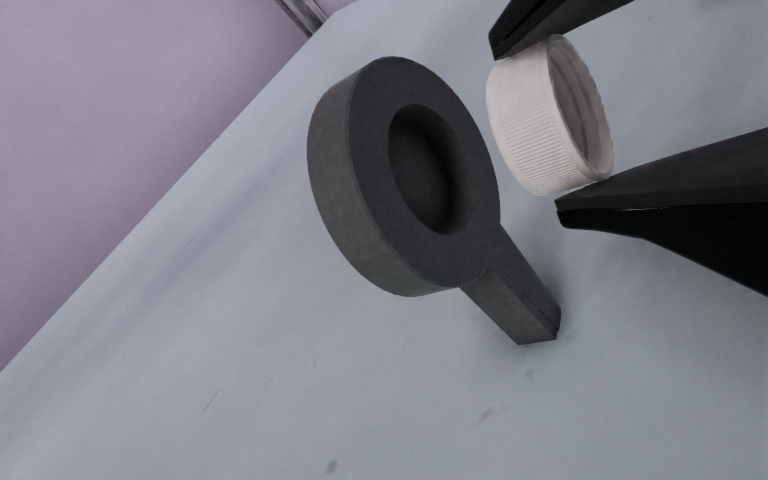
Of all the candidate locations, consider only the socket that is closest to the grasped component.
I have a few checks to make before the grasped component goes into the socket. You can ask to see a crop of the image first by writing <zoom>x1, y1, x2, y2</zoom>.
<zoom>300, 0, 580, 280</zoom>
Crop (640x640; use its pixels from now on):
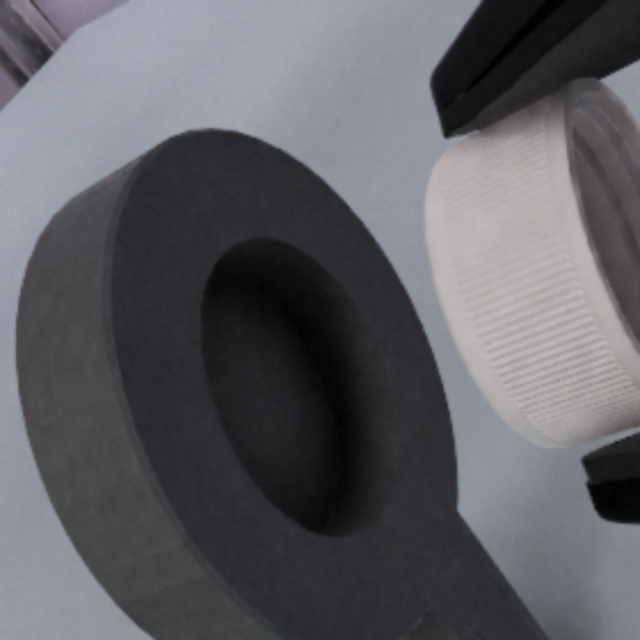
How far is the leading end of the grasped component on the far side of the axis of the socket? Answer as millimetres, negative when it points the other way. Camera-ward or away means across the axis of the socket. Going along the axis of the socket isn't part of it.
-0.1
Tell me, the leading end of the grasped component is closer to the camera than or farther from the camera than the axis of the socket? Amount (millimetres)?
Closer, 0.1 mm
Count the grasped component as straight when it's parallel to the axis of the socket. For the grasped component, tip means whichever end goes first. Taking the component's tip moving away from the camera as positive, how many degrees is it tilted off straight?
-3°
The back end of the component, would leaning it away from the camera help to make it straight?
No
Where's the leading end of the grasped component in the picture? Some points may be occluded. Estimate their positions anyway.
(501, 301)
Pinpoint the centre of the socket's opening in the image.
(307, 385)
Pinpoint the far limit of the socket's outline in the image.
(381, 355)
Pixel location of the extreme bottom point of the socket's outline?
(365, 530)
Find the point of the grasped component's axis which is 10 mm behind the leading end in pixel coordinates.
(603, 260)
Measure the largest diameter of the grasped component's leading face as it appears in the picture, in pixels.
317 px
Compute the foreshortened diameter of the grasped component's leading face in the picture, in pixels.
120 px
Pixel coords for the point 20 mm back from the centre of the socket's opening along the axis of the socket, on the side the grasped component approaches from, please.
(473, 317)
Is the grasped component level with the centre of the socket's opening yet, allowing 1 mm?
No
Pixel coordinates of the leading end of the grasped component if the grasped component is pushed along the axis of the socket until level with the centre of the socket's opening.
(305, 382)
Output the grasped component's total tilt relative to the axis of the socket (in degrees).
3 degrees
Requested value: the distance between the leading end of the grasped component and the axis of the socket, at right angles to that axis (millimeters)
0.4 mm
